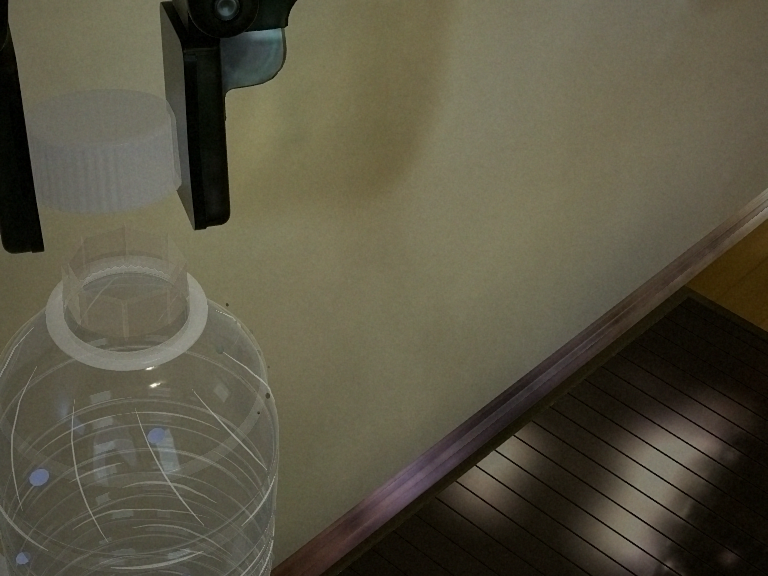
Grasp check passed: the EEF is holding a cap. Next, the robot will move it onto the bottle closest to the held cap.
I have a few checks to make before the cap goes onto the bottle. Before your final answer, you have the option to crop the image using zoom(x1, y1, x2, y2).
zoom(0, 100, 280, 380)
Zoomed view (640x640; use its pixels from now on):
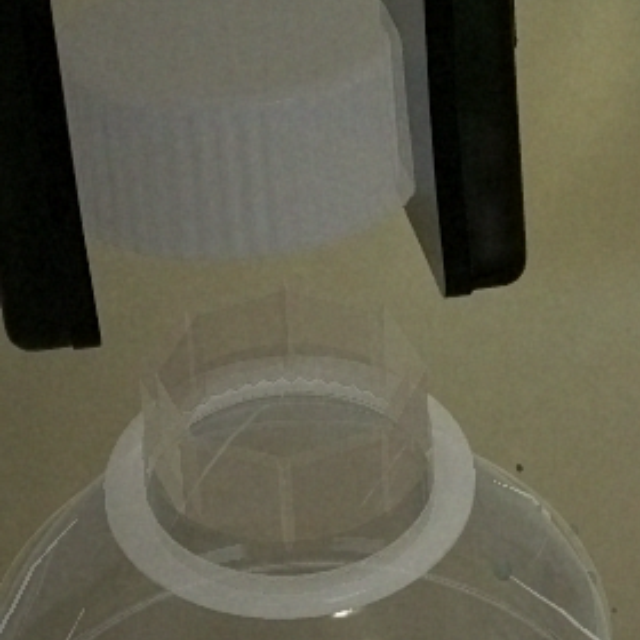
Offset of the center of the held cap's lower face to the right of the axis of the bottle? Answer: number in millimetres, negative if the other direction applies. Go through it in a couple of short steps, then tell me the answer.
Lower end at [241, 185], bottle at [284, 371]
Gap along the axis ≈ 16.0 mm
Pushed straight on, it lands at [252, 330]
Its miss has a component of 29.7 px to the left
Scale that way ≈ 11.93 px/mm
Offset = 29.7 / 11.93 = 2.5 mm
Answer: -2.5
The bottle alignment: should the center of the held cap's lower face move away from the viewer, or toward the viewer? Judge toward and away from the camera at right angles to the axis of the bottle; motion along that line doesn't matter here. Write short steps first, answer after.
Lower end at [241, 185], bottle at [284, 371]
Gap along the axis ≈ 16.0 mm
Pushed straight on, it lands at [252, 330]
Its miss has a component of 42.6 px away from the viewer
Scale that way ≈ 7.83 px/mm
Offset = 42.6 / 7.83 = 5.4 mm
Answer: toward
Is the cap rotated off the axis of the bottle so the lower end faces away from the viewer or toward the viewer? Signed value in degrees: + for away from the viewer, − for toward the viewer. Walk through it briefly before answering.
If it were straight, the cap would be seen about 51° from end-on
It's seen about 66° from end-on
Its top leans 66 - 51 = 15° away from the viewer, so its lower end points toward the viewer
Answer: -15
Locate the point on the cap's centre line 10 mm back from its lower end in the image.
[230, 72]
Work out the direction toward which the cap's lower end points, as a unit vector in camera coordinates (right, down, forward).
[-0.01, 0.87, 0.49]
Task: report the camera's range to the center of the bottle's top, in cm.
26.4 cm
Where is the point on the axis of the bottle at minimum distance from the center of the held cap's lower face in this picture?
[275, 226]
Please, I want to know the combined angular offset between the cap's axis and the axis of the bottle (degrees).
15
